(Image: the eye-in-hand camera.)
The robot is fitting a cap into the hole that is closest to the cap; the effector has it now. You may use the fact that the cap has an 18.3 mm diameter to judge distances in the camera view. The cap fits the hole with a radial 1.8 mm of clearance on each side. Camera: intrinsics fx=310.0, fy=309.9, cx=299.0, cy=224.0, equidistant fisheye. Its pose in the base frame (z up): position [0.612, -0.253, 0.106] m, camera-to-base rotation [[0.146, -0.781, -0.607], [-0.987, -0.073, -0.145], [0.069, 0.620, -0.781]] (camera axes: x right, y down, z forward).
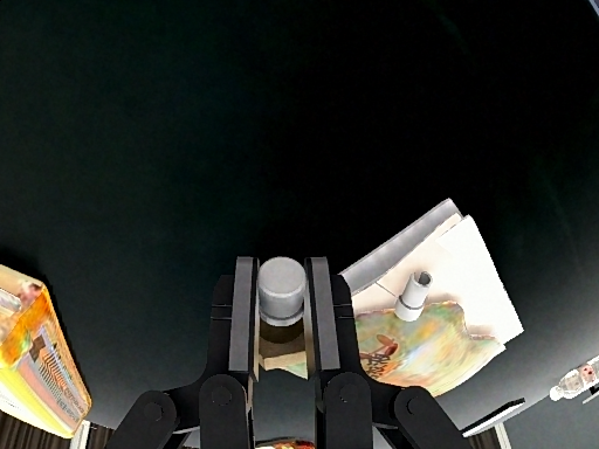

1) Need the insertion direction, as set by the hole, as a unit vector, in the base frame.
[-0.96, -0.08, -0.27]

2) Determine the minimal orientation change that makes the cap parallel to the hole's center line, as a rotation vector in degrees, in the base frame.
[1, -6, 0]

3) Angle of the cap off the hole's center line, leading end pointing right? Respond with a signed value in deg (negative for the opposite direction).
1

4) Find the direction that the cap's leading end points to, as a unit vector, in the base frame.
[-0.98, -0.09, -0.17]

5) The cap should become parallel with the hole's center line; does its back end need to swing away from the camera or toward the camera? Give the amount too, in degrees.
6° toward

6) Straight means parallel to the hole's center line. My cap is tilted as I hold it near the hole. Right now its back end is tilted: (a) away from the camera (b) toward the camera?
a

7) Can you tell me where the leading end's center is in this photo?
(280, 303)

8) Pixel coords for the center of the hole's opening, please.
(279, 317)

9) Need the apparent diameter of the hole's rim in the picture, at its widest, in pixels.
55

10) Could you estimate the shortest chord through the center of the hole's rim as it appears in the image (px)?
51

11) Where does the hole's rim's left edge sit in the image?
(251, 315)

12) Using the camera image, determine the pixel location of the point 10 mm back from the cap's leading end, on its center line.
(281, 289)

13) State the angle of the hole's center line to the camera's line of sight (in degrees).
19

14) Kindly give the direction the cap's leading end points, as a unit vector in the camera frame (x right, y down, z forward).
[-0.07, 0.67, 0.74]

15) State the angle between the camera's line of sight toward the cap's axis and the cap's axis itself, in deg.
27

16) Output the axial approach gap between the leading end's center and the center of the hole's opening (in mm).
14.2

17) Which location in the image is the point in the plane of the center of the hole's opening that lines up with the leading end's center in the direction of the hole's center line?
(279, 316)

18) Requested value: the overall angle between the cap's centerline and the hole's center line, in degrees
6
